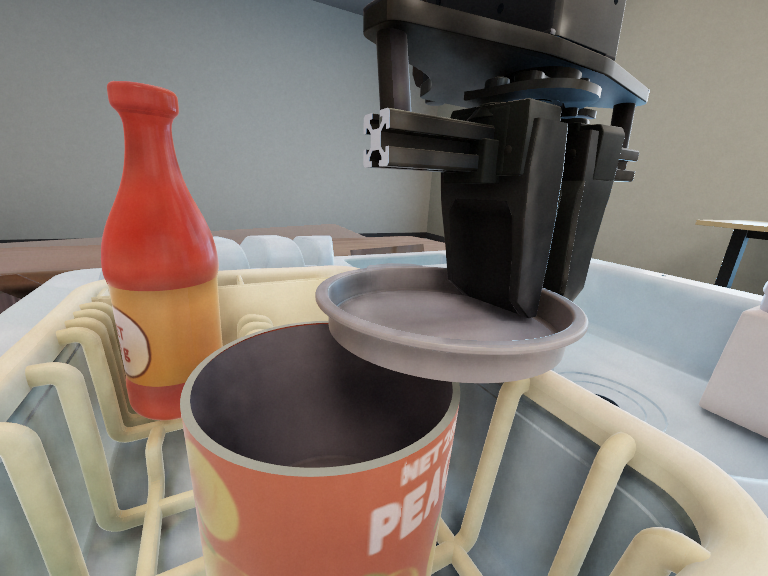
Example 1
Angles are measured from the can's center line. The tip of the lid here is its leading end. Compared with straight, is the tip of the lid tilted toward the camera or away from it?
The tip is tilted 1.6° toward the camera.
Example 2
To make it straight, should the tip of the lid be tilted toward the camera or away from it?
The tip should be tilted 1.6° away from the camera.
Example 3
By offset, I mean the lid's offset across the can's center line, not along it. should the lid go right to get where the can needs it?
no
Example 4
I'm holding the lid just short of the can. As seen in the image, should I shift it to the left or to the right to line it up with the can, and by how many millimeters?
To the left, 28 mm
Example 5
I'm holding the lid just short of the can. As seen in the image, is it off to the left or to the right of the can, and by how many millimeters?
To the right, 28 mm
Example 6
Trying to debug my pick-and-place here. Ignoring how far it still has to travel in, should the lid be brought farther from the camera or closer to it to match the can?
Closer
